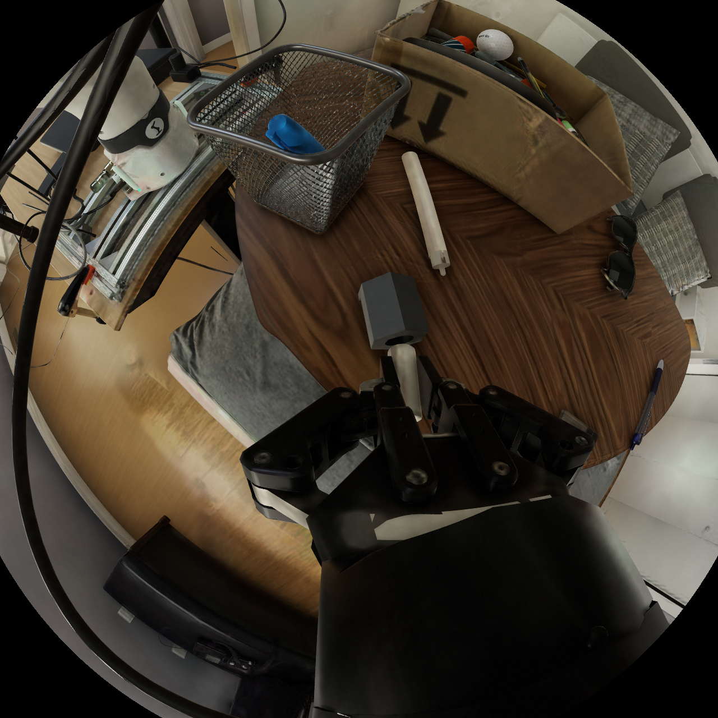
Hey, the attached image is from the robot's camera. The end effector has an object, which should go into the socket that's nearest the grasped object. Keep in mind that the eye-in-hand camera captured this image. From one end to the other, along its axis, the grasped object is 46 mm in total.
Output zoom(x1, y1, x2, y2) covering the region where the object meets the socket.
zoom(350, 310, 450, 410)
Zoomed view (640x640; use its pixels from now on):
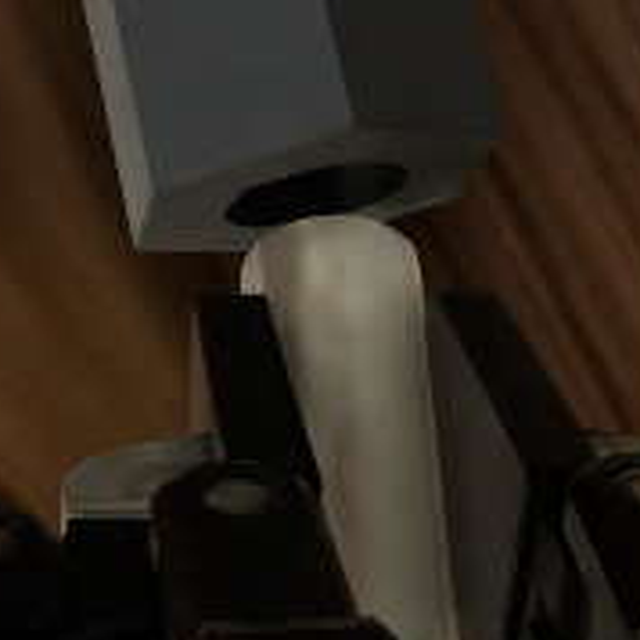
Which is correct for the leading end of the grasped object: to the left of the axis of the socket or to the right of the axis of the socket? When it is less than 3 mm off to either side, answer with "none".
none
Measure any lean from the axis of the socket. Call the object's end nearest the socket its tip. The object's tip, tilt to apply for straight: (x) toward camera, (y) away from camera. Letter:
x
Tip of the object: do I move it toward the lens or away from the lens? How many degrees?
Toward the lens, 18°
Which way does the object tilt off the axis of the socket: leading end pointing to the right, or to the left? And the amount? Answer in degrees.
right, 6°
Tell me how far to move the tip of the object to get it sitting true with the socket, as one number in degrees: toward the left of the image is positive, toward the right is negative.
6°
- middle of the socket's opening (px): [315, 195]
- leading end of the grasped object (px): [325, 256]
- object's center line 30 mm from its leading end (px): [351, 538]
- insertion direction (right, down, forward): [-0.18, -0.95, 0.24]
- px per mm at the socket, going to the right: 10.1
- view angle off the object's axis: 59°
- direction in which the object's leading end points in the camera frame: [-0.01, -0.87, 0.50]
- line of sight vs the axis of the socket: 74°
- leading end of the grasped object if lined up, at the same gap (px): [328, 255]
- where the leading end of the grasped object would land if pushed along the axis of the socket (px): [312, 197]
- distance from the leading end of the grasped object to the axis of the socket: 0.04 cm
